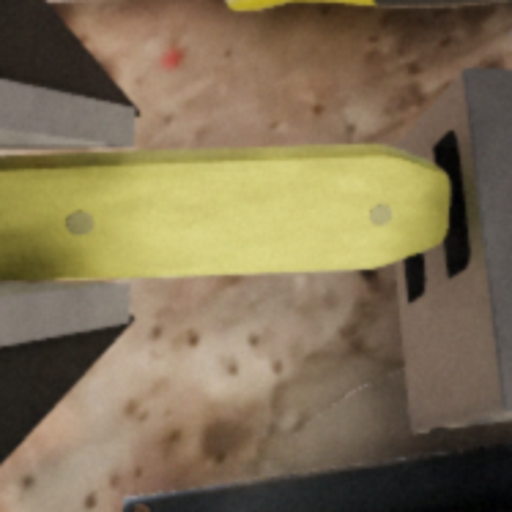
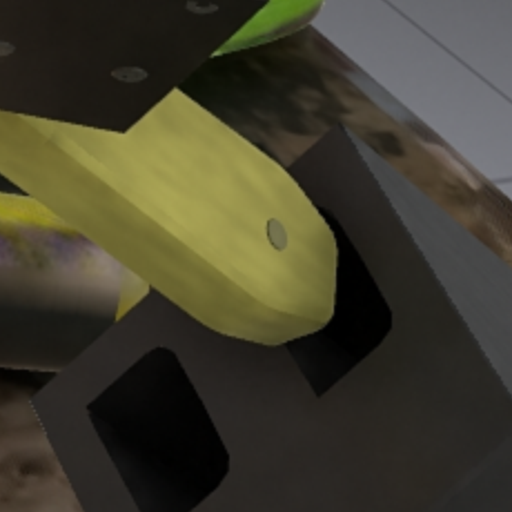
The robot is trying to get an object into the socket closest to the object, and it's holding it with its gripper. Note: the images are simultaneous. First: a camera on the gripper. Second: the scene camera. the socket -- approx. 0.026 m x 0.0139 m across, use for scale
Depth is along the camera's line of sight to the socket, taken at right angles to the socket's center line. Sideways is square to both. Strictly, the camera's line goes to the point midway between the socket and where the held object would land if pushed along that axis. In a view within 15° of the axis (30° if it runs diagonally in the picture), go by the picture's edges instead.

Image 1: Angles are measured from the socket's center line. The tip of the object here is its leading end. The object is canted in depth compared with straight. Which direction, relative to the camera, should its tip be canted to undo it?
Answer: Away from the camera
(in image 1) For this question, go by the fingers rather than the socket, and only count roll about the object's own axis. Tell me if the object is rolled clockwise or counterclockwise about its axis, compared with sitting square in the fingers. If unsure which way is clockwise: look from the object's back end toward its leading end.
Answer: Clockwise
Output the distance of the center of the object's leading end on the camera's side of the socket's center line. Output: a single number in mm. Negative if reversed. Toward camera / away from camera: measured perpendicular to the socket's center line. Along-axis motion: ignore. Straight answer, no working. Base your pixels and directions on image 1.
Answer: -0.2
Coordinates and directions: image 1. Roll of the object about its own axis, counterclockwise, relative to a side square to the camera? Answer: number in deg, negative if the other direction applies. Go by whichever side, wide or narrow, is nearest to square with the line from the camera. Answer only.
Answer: -15
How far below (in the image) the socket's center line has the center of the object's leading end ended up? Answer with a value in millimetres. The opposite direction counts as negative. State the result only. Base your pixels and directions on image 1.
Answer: 0.1
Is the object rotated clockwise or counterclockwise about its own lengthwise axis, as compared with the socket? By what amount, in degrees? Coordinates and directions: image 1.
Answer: 29 degrees clockwise
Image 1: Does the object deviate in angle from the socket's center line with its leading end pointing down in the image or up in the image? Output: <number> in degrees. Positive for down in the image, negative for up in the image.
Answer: 1
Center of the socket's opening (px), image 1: (451, 203)
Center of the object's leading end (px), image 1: (445, 204)
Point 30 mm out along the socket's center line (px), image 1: (284, 208)
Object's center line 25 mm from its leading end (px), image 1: (305, 207)
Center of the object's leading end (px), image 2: (312, 293)
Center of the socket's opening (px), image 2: (319, 295)
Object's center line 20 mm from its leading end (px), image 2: (208, 215)
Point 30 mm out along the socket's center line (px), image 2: (168, 175)
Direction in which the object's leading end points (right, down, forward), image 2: [0.60, 0.43, 0.67]
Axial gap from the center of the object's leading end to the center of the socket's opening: 1.2 mm
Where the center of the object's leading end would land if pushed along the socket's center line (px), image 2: (318, 297)
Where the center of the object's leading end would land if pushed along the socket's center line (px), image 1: (451, 203)
